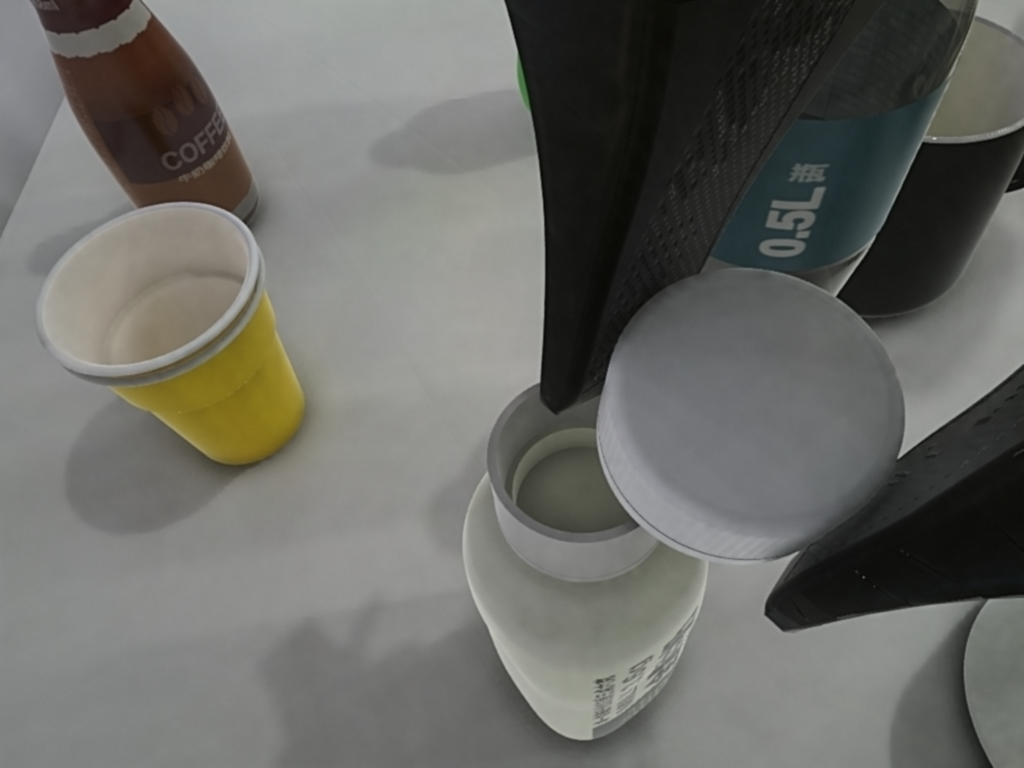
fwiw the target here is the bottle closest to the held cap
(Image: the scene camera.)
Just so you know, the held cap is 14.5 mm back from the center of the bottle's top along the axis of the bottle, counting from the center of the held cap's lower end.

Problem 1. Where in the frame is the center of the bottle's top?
(581, 452)
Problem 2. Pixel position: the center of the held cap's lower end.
(725, 434)
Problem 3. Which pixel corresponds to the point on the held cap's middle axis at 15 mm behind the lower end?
(751, 396)
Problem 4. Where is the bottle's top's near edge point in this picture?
(563, 542)
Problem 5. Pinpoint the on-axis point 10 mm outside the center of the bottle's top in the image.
(580, 423)
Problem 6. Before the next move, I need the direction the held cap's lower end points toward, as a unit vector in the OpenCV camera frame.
[0.04, 0.40, 0.91]
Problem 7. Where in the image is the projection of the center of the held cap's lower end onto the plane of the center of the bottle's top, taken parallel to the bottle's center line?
(711, 476)
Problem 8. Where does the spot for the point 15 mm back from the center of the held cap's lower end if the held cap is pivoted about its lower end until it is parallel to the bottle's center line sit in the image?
(742, 380)
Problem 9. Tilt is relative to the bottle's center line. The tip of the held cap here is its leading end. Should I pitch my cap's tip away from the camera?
No.
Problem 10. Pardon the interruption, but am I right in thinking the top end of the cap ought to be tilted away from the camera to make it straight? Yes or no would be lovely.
Yes
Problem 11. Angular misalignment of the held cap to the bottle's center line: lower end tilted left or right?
left
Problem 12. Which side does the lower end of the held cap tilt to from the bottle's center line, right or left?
left
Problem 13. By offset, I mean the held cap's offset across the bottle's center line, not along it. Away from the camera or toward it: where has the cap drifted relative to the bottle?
Toward it
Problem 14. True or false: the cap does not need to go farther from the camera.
False
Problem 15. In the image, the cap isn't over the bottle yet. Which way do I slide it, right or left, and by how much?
Left, 22 mm
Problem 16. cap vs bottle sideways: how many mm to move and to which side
22 mm, left
